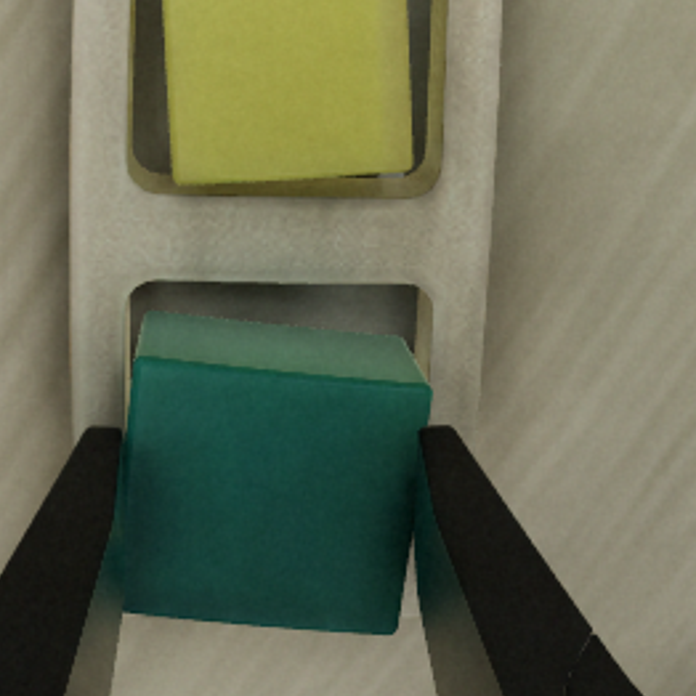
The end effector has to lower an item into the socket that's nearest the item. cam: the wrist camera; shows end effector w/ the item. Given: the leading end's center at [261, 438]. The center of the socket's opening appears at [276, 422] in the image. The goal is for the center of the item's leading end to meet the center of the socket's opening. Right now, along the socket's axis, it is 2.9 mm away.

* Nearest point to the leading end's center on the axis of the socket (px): [277, 431]
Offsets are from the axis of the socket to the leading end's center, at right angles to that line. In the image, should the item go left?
No
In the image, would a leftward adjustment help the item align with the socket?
No
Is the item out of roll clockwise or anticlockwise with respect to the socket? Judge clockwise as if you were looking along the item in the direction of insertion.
Clockwise
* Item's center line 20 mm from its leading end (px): [267, 491]
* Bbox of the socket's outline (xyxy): [124, 278, 434, 550]
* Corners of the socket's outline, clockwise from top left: [124, 278], [434, 283], [418, 550], [124, 549]
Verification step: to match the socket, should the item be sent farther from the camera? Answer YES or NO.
NO
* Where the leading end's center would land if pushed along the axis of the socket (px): [260, 430]
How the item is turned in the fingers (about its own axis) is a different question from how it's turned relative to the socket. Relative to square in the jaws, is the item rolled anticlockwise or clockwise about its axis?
Clockwise
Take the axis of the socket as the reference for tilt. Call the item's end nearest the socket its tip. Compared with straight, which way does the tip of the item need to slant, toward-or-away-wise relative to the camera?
Toward the camera
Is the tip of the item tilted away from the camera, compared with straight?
Yes
